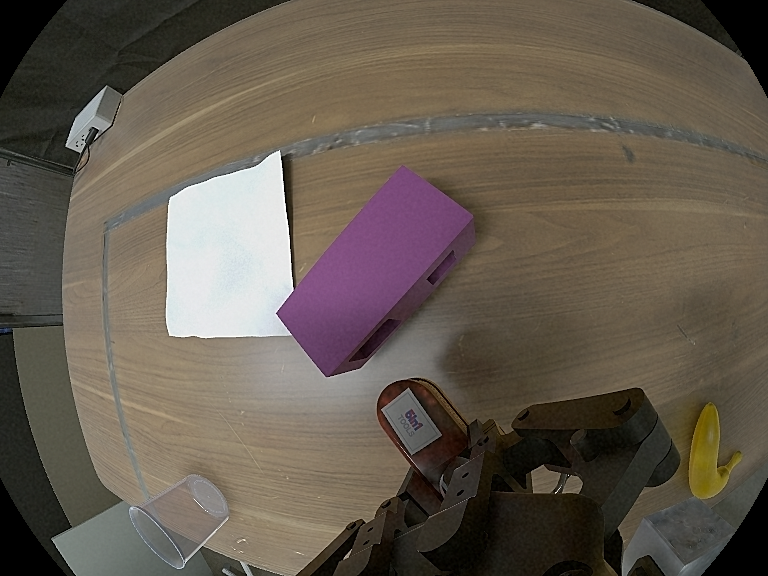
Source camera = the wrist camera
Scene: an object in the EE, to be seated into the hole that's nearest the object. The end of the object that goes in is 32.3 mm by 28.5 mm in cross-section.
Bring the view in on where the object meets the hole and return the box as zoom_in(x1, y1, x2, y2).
zoom_in(250, 230, 470, 450)
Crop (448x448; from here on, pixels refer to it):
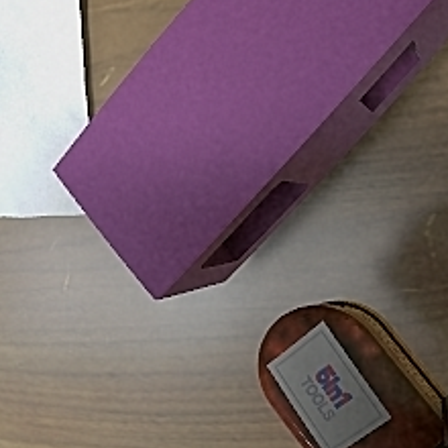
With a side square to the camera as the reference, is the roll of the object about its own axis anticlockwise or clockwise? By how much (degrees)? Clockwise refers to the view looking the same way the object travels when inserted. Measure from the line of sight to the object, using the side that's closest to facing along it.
18 deg anticlockwise
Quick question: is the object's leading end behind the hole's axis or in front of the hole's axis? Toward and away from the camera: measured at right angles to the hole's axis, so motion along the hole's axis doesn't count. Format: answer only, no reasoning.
In front
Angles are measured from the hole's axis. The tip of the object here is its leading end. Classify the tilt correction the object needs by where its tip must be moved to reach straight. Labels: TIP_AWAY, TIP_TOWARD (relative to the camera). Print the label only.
TIP_TOWARD
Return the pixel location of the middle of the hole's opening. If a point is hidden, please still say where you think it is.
x=257, y=225
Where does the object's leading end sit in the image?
x=294, y=314
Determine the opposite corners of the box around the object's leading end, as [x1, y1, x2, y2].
[256, 296, 326, 334]
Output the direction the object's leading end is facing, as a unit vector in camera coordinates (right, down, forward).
[-0.60, -0.69, 0.41]
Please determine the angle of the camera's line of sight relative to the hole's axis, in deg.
77
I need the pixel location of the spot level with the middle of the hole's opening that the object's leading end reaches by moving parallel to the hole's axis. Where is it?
x=226, y=241
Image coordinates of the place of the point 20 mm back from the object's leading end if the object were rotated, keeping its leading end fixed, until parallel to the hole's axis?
x=346, y=368
